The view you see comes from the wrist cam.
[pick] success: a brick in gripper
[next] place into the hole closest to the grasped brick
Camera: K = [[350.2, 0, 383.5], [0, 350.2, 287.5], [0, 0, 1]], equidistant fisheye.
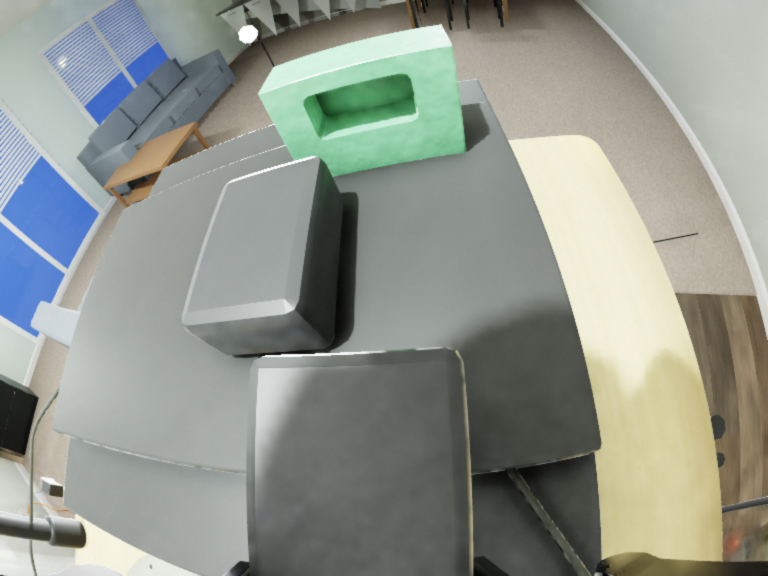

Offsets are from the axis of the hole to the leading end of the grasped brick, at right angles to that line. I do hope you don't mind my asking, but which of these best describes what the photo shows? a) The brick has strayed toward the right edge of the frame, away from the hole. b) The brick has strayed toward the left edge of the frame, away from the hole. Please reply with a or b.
a
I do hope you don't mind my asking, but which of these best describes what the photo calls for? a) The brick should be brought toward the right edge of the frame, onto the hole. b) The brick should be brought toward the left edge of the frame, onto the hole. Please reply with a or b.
b
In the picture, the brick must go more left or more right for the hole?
More left
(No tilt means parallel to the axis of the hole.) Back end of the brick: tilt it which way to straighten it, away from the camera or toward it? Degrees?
Toward the camera, 6.4°
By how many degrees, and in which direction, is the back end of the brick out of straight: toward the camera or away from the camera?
6.4°, away from the camera
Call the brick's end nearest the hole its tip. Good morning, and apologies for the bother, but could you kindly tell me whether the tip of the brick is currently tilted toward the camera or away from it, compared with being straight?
Toward
